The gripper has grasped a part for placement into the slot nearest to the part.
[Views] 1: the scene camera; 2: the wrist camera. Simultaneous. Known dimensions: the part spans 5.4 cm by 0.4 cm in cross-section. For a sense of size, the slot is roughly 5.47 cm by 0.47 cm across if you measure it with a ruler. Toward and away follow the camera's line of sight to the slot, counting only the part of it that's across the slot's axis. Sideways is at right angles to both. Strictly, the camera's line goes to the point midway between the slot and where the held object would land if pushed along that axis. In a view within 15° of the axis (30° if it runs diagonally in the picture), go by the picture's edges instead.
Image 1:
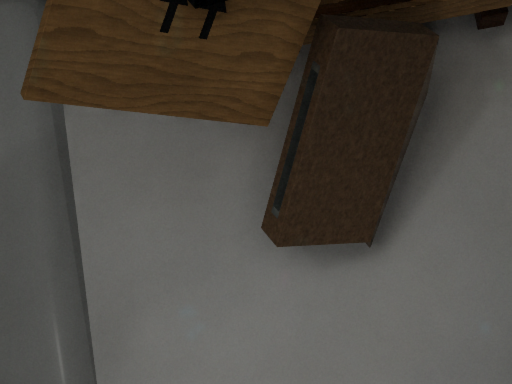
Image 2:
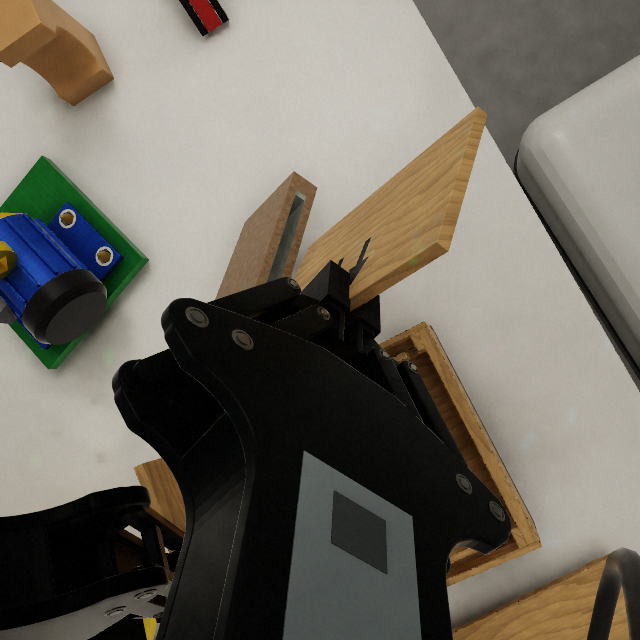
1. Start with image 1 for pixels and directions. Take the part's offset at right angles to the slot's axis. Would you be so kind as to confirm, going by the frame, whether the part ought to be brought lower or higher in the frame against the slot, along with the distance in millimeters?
Lower, 29.5 mm
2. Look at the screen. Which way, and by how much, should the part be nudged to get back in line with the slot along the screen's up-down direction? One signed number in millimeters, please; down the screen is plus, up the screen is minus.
+29.5 mm
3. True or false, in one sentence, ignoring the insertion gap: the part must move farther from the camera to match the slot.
True, it must move farther from the camera.
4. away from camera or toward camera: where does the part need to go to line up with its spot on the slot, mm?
away from camera, 6.7 mm
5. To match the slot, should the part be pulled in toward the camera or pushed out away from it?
Pushed out
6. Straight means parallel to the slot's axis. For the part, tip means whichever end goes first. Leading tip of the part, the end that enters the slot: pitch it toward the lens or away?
Toward the lens
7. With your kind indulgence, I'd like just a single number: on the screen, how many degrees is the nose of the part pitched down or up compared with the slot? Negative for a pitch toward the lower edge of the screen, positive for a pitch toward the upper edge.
-5°
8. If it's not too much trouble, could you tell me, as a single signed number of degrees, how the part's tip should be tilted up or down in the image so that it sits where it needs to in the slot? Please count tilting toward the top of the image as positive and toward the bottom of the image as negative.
+5°
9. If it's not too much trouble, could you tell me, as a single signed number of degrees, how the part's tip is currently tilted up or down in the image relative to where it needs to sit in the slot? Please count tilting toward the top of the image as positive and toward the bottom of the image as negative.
-5°
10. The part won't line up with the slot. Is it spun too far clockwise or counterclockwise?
It's spun 5° too far clockwise.
